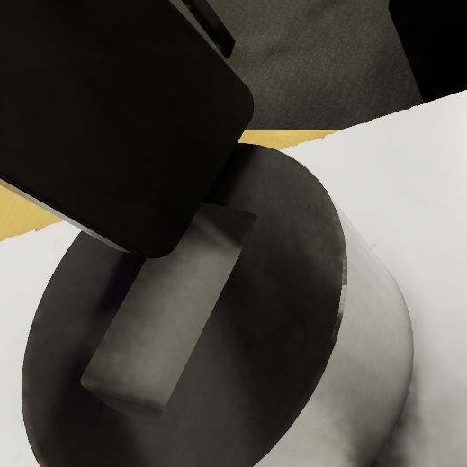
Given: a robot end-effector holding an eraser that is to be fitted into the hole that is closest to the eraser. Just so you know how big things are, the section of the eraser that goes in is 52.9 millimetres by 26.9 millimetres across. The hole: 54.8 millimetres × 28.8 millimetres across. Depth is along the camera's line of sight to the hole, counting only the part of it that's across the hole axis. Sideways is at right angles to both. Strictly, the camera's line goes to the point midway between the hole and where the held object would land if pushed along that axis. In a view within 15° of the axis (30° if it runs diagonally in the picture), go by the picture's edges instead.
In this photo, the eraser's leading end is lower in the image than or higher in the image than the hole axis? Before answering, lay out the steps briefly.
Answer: Leading end at (189, 177), hole at (168, 299)
Gap along the axis ≈ 3.3 mm
Pushed straight in, it lands at (197, 183)
Its miss has a component of 110.9 px toward the top of the picture
Scale that way ≈ 3.87 px/mm
Offset = 110.9 / 3.87 = 28.7 mm
Answer: higher
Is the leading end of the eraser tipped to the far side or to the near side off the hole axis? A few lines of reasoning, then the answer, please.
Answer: Leading end at (189, 177)
30 mm back along its center line: (95, 104)
If it were straight, that would be at (107, 105)
The difference has a component of 12.7 px to the far side
At about 2.33 px/mm, that's 12.7 / 2.33 = 5.5 mm
Its back end leans asin(5.5 / 30) = 11° that way, so its leading end points to the near side
Answer: near side
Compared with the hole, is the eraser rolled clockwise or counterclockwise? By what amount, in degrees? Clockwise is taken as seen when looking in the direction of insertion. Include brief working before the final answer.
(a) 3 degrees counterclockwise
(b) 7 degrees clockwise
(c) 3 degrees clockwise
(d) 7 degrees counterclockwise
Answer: Across its leading end, its midline runs from (144, 251) to (230, 109)
Matched to the hole, that would run from (147, 252) to (227, 110)
So it's rolled about 3° clockwise
Answer: c
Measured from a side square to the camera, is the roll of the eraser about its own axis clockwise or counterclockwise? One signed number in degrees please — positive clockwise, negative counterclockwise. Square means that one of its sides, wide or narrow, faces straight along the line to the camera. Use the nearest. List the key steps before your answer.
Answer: Across its leading end, its midline runs from (144, 251) to (230, 109)
Square to the camera, that would run from (134, 244) to (243, 112)
So it's rolled about 16° counterclockwise
Answer: -16
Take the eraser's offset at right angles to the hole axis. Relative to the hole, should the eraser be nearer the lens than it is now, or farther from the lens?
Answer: Nearer
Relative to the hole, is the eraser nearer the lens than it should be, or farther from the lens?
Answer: Farther
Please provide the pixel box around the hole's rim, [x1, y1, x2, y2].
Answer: [75, 197, 259, 431]
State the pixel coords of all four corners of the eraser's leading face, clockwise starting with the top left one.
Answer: (204, 110), (259, 109), (171, 260), (121, 243)
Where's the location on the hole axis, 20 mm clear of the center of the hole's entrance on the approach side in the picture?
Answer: (108, 267)
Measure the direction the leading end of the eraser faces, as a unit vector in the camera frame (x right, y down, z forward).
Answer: [0.52, 0.49, 0.70]
